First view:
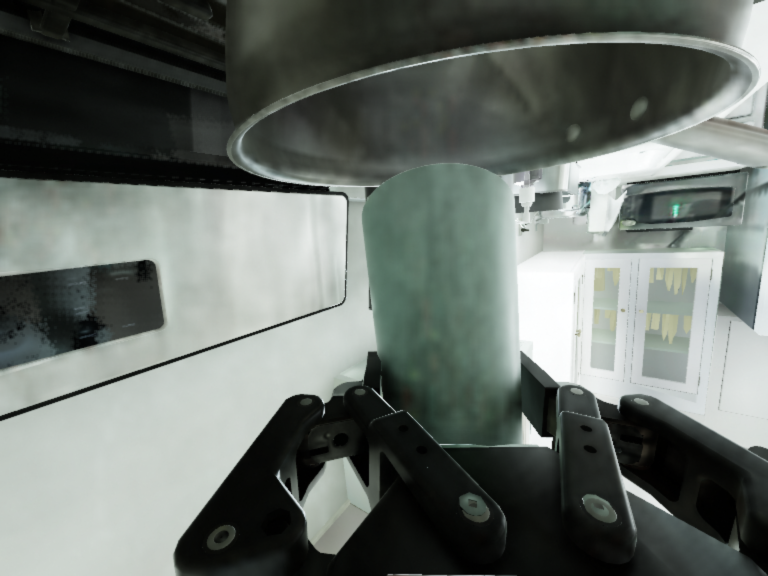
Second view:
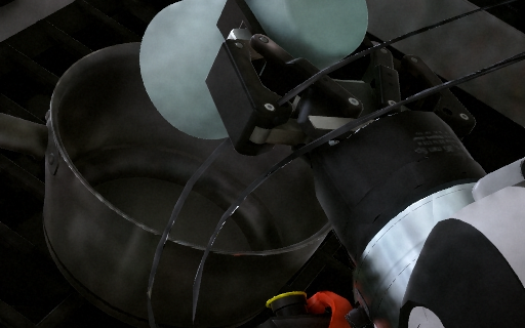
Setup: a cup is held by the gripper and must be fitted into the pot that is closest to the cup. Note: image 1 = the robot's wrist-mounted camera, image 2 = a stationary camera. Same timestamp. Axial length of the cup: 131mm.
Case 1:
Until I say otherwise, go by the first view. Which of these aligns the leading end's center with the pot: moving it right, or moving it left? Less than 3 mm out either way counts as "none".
Right
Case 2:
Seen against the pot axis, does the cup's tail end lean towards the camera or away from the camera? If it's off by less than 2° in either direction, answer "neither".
Towards
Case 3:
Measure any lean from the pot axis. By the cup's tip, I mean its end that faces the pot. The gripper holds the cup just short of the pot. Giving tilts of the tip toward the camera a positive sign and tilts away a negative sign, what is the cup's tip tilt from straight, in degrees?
-35°
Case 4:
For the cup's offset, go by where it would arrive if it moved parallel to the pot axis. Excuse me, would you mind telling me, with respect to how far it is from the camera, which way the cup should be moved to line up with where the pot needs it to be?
Nearer the camera
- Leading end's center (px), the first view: (435, 219)
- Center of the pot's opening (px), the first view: (447, 156)
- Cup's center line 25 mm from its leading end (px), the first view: (438, 255)
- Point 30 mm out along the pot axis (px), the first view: (449, 219)
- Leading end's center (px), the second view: (203, 69)
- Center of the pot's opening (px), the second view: (205, 138)
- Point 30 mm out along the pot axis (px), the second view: (220, 102)
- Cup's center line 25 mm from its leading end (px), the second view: (224, 59)
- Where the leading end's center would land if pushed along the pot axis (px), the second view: (190, 104)
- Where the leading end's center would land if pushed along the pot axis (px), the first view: (432, 169)
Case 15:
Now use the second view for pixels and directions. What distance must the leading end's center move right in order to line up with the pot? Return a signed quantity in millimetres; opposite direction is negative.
16.7
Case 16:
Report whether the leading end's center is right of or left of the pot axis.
Left
